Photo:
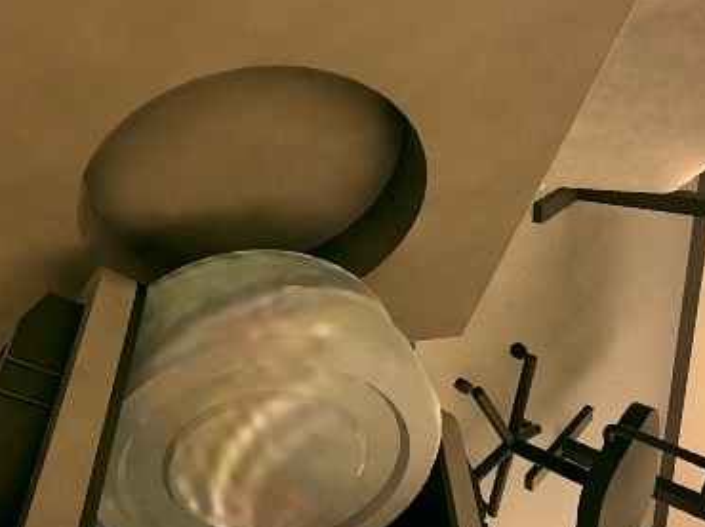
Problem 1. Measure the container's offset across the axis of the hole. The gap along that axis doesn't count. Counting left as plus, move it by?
-6 mm

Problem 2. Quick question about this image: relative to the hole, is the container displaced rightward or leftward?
It's displaced leftward.

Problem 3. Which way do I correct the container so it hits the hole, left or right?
right

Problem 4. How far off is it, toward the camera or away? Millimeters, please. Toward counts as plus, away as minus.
-21 mm

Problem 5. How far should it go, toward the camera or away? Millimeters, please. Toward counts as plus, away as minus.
+21 mm

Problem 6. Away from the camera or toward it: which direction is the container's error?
Away from the camera.

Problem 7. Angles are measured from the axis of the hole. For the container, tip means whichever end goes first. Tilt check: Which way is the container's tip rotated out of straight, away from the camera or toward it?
The tip is rotated 17° away from the camera.

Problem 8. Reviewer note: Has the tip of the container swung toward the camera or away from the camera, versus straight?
The tip has swung 17° away from the camera.
